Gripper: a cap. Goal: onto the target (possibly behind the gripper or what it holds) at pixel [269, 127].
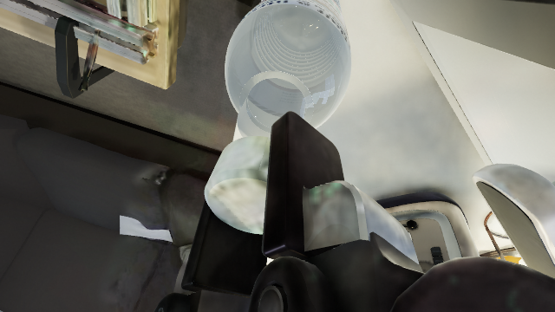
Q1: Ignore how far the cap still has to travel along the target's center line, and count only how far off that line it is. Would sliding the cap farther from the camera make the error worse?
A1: Yes
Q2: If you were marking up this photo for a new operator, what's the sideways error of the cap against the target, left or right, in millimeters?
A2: Right, 2 mm
